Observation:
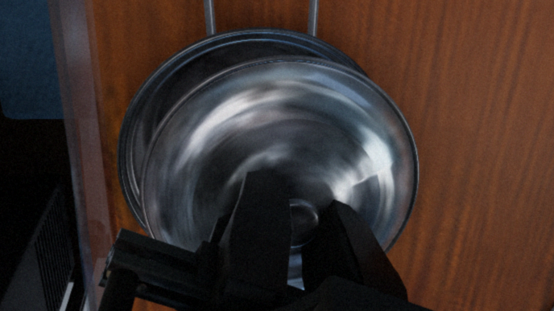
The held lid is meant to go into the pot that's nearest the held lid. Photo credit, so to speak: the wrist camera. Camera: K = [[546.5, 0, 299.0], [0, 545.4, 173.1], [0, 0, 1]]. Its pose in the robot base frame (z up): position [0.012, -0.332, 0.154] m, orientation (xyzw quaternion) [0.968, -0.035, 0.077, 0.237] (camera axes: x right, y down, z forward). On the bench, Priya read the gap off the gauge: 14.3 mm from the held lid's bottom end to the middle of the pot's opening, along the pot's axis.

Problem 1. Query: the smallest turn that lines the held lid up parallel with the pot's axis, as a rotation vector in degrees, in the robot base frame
[1, 0, 0]
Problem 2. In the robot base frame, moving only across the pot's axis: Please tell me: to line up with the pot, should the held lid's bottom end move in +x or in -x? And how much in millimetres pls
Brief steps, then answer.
Move right ≈ -5.0 mm, along [0.99, 0.17, 0.00]
Move away from the camera ≈ -4.0 mm, along [0.17, -0.99, 0.00]
x: -5.0 × 0.99 + -4.0 × 0.17 = -5.6 mm
=> 5.6 mm -x
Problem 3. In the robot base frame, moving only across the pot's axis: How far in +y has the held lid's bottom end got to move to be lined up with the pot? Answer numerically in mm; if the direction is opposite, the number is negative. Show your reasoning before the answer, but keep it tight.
Move right ≈ -5.0 mm, along [0.99, 0.17, 0.00]
Move away from the camera ≈ -4.0 mm, along [0.17, -0.99, 0.00]
y: -5.0 × 0.17 + -4.0 × -0.99 = 3.1 mm
=> 3.1
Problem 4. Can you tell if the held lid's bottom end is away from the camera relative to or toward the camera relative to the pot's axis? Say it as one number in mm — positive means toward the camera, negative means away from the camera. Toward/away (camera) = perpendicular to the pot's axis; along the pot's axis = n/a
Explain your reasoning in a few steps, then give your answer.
Leading end at (281, 191), pot at (260, 166)
Gap along the axis ≈ 14.3 mm
Pushed straight in, it lands at (276, 172)
Its miss has a component of 9.7 px away from the camera
Scale that way ≈ 2.42 px/mm
Offset = 9.7 / 2.42 = 4.0 mm
=> -4.0
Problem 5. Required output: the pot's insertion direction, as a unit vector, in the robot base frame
[0.00, 0.00, -1.00]
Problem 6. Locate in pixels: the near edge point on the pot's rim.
(226, 36)
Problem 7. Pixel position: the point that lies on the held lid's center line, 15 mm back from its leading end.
(288, 212)
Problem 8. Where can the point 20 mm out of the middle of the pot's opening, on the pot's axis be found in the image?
(266, 193)
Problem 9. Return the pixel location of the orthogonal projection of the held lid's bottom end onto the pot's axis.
(264, 184)
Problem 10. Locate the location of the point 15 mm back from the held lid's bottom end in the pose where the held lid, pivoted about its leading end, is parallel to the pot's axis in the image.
(287, 213)
